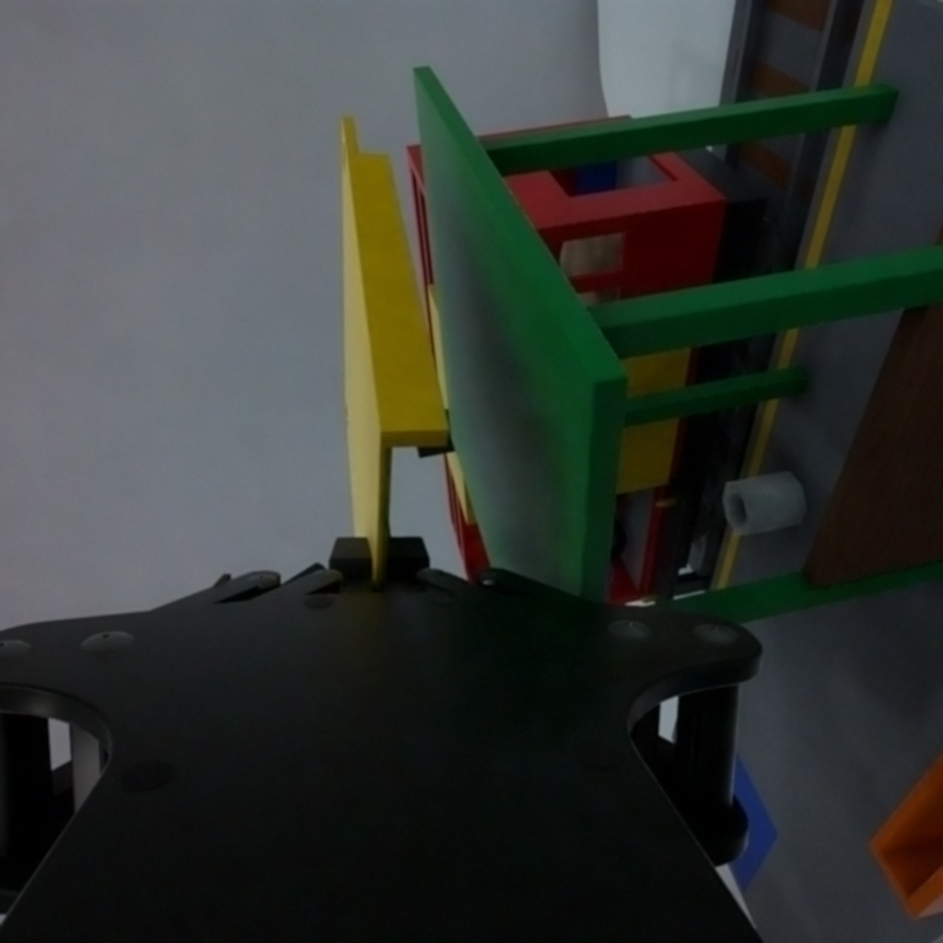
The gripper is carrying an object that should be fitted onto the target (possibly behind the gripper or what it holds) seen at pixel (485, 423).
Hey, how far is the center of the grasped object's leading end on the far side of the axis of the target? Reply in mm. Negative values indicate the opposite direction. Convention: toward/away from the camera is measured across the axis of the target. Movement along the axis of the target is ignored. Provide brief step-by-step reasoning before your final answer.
Leading end at x=401, y=444, target at x=485, y=423
Gap along the axis ≈ 23.9 mm
Pushed straight on, it lands at x=500, y=425
Its miss has a component of 13.3 px towards the camera
Scale that way ≈ 0.61 px/mm
Offset = 13.3 / 0.61 = 21.8 mm
=> -21.8

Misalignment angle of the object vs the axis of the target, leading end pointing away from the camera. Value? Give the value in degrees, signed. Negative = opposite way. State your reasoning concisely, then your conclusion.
If it were straight, the object would be seen about 88° from end-on
It's seen about 84° from end-on
Its tail end leans 88 - 84 = 4° towards the camera, so its leading end points away from the camera
=> 4

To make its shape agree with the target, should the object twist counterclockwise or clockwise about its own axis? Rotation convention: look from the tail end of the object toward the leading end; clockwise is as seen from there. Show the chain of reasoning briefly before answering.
Across its leading end, its midline runs from x=394, y=571 to x=411, y=257
Matched to the target, that would run from x=394, y=576 to x=410, y=252
So it's rolled about 2° clockwise
=> counterclockwise

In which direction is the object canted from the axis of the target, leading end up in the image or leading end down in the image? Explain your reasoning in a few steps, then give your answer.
Leading end at x=401, y=444
10 mm back along its center line: x=358, y=445
If it were straight, that would be at x=359, y=452
The difference has a component of 6.6 px up in the image
At about 4.3 px/mm, that's 6.6 / 4.3 = 1.5 mm
Its tail end leans asin(1.5 / 10) = 9° that way, so its leading end points down in the image
=> down

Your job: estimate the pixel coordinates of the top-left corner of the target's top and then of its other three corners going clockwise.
x=412, y=65, x=595, y=380, x=566, y=810, x=450, y=436

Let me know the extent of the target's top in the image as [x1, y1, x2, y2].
[412, 65, 595, 810]
